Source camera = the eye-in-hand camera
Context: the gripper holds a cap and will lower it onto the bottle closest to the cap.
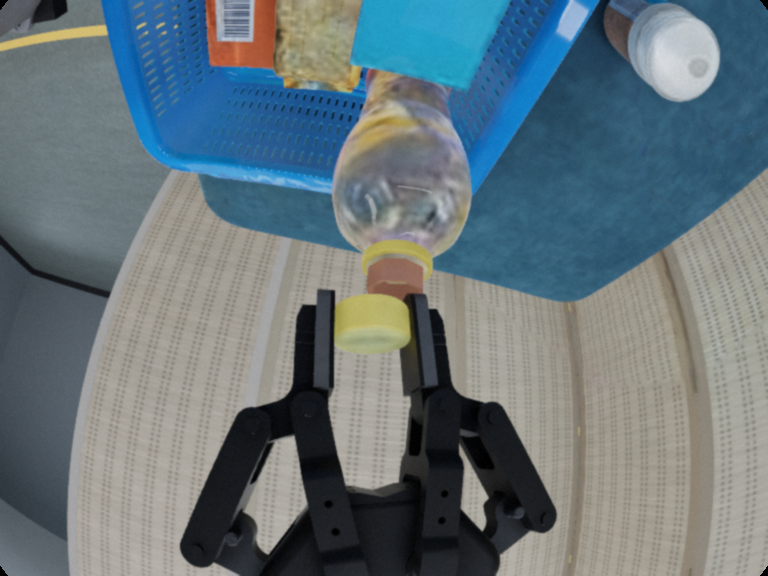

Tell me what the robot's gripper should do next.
Tilt the cap's rear end 7 deg left, pivoting on its leading end. Move the cap 9.2 mm right and 1.7 mm away from the camera. Then push it straight on.
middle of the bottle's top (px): (395, 293)
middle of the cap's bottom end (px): (370, 310)
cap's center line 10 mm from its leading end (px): (371, 334)
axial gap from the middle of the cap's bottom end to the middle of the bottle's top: 8.8 mm
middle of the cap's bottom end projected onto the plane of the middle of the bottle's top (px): (372, 289)
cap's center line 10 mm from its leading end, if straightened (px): (368, 334)
